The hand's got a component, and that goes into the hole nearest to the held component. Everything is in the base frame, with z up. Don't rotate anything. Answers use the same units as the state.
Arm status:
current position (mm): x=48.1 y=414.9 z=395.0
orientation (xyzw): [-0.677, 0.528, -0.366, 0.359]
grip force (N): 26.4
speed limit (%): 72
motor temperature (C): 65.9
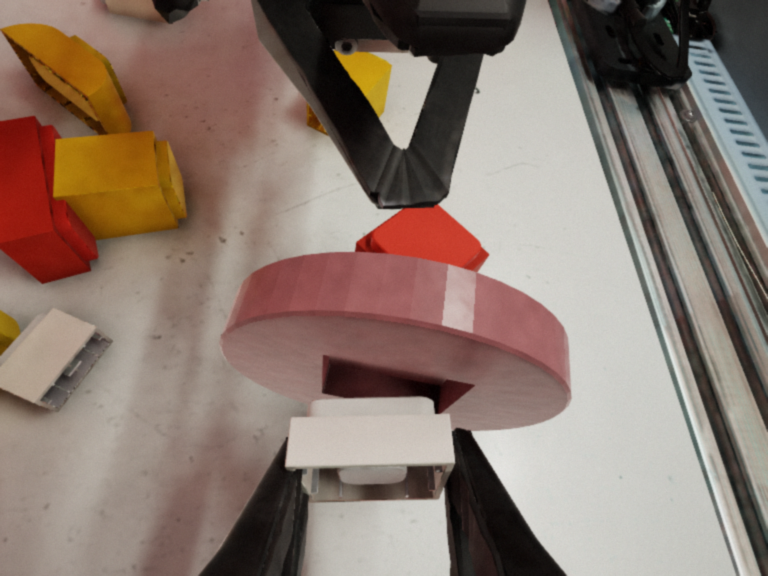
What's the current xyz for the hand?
x=48.1 y=414.9 z=395.0

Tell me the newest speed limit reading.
72%
